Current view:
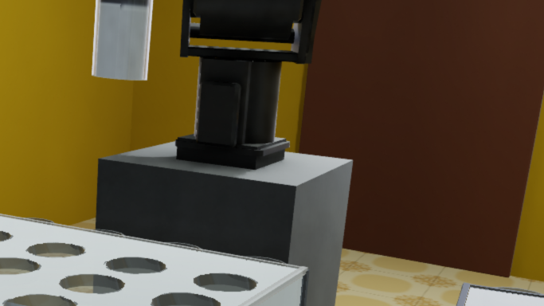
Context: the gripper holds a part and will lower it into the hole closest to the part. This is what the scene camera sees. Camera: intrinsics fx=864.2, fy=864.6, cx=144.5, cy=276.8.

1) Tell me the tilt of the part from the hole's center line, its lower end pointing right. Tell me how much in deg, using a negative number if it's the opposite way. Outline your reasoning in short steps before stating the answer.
Lower end at (119, 77)
10 mm back along its center line: (123, 16)
If it were straight, that would be at (122, 16)
The difference has a component of 1.1 px right
At about 5.99 px/mm, that's 1.1 / 5.99 = 0.2 mm
Its top leans asin(0.2 / 10) = 1° that way, so its lower end points left
So: -1
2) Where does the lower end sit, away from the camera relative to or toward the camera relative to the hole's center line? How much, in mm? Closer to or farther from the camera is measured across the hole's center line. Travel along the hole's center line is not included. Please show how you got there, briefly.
Lower end at (119, 77), hole at (92, 284)
Gap along the axis ≈ 35.9 mm
Pushed straight in, it lands at (110, 278)
Its miss has a component of 6.3 px away from the camera
Scale that way ≈ 1.63 px/mm
Offset = 6.3 / 1.63 = 3.9 mm
So: Away, 3.9 mm
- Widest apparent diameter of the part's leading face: 55 px
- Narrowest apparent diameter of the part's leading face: 4 px
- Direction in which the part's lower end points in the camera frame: [-0.08, 0.95, 0.30]
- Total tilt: 1 degree
